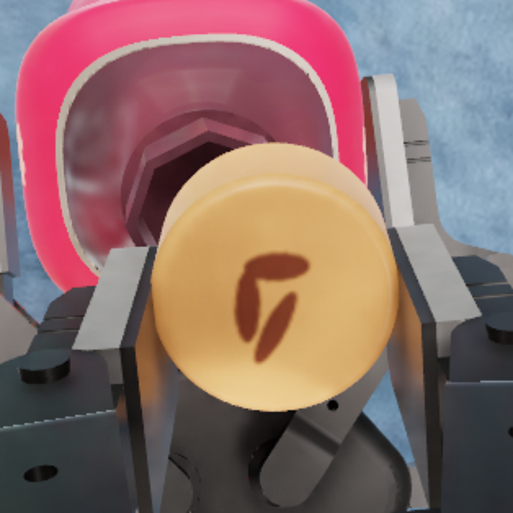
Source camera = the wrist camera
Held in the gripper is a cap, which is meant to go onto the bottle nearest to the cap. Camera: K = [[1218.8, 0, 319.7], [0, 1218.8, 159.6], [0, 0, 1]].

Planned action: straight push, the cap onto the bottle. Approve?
No. Swing the cap's rear end 6.0° to the right and 2.9° toward the top of the picture, pivoting on its leading end. Move the cap 7.1 mm to the left and 2.5 mm toward the top of the picture. Then push it straight on.
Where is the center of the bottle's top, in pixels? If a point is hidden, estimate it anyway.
(215, 218)
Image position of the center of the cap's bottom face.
(274, 253)
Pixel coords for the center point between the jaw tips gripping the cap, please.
(279, 323)
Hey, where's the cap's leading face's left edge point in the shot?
(159, 254)
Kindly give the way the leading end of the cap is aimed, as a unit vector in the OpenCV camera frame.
[-0.04, -0.22, 0.98]
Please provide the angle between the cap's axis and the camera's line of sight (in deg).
17.0°
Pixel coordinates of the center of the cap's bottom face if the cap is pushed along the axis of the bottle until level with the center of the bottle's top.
(265, 234)
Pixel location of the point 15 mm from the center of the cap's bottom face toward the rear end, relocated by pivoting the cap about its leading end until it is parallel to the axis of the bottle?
(288, 283)
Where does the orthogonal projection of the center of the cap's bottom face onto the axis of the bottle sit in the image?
(220, 237)
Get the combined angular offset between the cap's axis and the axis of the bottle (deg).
6.7°
